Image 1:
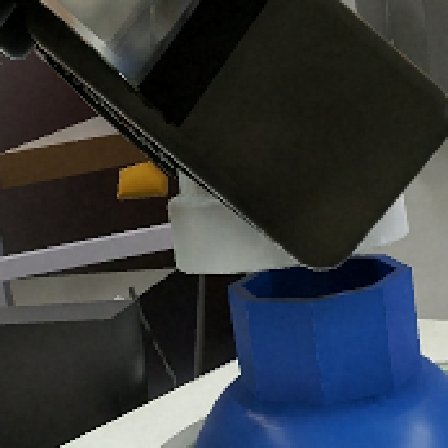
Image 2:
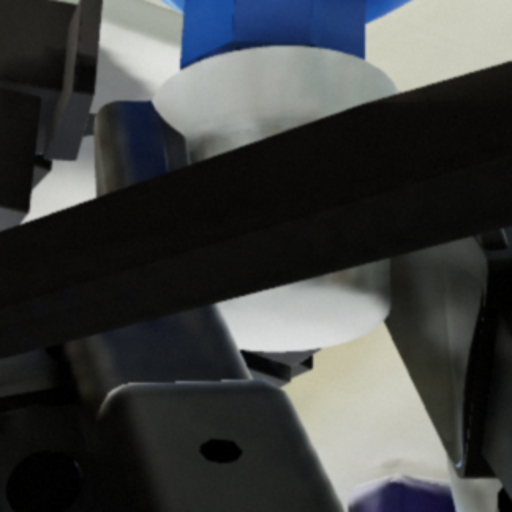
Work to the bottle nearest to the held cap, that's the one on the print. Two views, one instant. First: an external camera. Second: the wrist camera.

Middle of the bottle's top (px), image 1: [318, 276]
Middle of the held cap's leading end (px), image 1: [292, 252]
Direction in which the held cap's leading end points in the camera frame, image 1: [0.17, 0.97, 0.15]
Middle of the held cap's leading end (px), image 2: [273, 102]
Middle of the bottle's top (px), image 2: [271, 86]
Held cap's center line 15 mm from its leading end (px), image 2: [285, 238]
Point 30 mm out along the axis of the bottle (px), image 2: [259, 362]
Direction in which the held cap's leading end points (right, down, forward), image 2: [-0.01, -0.88, 0.47]
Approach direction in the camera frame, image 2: [0.10, -0.88, 0.46]
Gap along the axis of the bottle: 3.1 mm
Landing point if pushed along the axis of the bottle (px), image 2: [274, 75]
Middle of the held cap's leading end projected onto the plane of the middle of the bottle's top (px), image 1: [296, 280]

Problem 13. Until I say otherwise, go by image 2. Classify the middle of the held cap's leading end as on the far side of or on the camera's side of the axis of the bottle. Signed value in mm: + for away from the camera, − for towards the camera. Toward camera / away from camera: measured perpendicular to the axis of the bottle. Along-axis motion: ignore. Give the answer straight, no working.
-2.4

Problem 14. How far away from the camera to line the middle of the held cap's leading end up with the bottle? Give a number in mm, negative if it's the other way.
+2.4

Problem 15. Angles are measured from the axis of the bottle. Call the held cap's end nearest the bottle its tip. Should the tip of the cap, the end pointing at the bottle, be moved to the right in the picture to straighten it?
Yes

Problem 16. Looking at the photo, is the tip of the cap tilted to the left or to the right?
To the left.

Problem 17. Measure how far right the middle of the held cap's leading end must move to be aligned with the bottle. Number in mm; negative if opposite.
-0.2
